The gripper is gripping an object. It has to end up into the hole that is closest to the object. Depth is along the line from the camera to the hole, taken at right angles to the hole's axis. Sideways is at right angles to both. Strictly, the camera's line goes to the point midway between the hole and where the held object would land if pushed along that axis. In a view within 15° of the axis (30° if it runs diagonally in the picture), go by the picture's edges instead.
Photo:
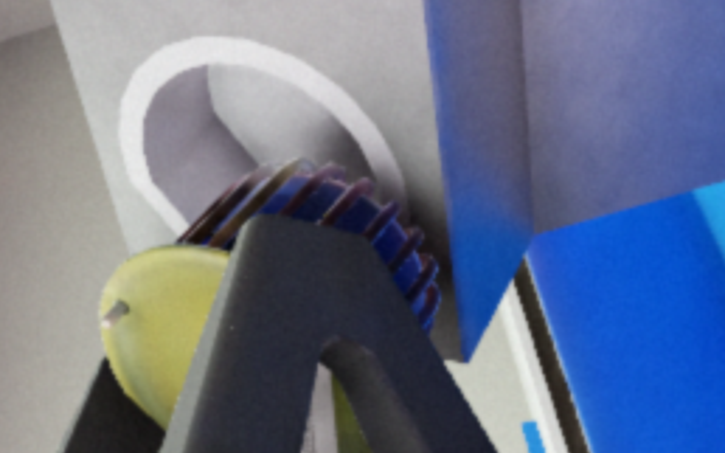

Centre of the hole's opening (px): (258, 182)
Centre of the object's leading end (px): (338, 250)
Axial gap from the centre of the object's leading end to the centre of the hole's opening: 2.1 mm
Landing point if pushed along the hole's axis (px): (345, 240)
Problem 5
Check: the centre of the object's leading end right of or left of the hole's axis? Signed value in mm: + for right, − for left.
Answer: 13.4
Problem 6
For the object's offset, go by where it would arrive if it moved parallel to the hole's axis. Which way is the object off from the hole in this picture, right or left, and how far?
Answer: Right, 13.4 mm
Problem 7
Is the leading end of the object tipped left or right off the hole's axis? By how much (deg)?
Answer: Right, 3 degrees
